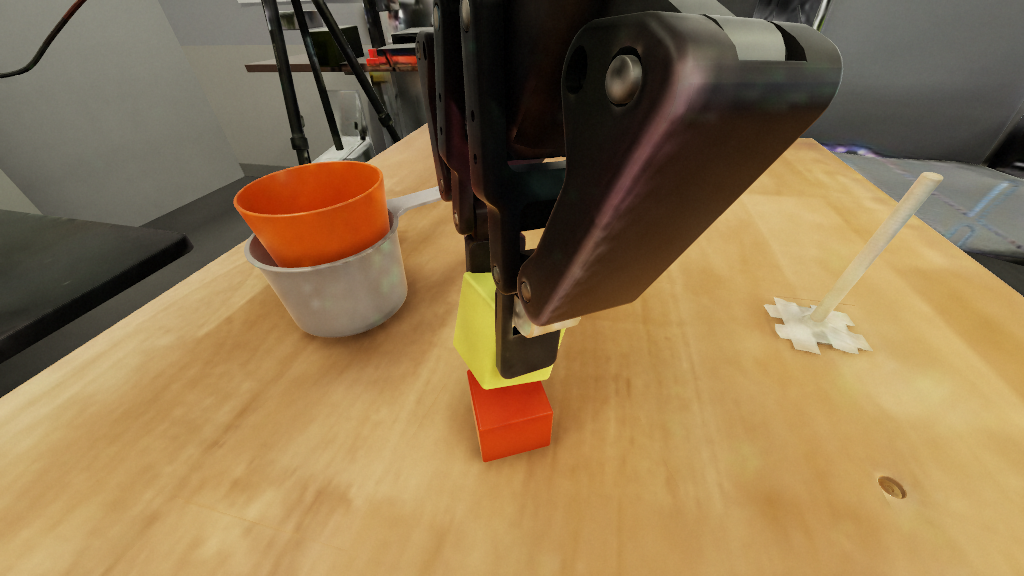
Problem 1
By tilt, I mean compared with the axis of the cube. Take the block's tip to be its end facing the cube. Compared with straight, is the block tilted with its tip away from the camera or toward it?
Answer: It's tilted with its tip toward the camera.
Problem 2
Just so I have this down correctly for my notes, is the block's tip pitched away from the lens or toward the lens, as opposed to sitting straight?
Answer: Toward
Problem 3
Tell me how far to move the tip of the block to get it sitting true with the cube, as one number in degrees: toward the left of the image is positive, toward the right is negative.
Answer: -14°
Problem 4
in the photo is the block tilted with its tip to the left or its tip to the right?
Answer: left
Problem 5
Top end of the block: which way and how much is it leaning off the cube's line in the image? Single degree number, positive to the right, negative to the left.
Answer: 14°
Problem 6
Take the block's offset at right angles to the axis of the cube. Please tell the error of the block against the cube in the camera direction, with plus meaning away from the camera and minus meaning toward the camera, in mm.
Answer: -2 mm
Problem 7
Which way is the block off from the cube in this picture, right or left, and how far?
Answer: Left, 3 mm
